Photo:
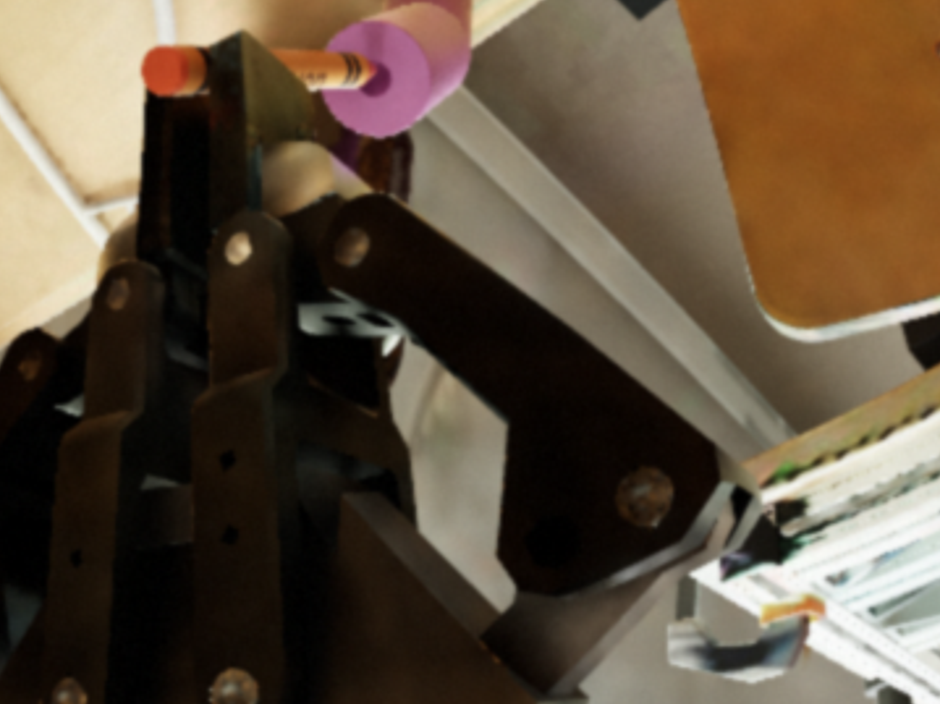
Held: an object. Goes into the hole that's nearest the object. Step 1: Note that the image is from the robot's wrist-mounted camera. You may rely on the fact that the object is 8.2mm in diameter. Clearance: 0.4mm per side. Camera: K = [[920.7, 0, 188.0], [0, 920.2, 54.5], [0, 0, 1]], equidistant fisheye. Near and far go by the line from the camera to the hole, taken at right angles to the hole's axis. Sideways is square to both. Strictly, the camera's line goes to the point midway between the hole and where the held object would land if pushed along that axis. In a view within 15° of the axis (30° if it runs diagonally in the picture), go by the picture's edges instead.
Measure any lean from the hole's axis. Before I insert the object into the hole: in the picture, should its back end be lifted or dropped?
Dropped

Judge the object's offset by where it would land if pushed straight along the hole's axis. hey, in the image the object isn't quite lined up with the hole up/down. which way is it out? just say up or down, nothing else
up
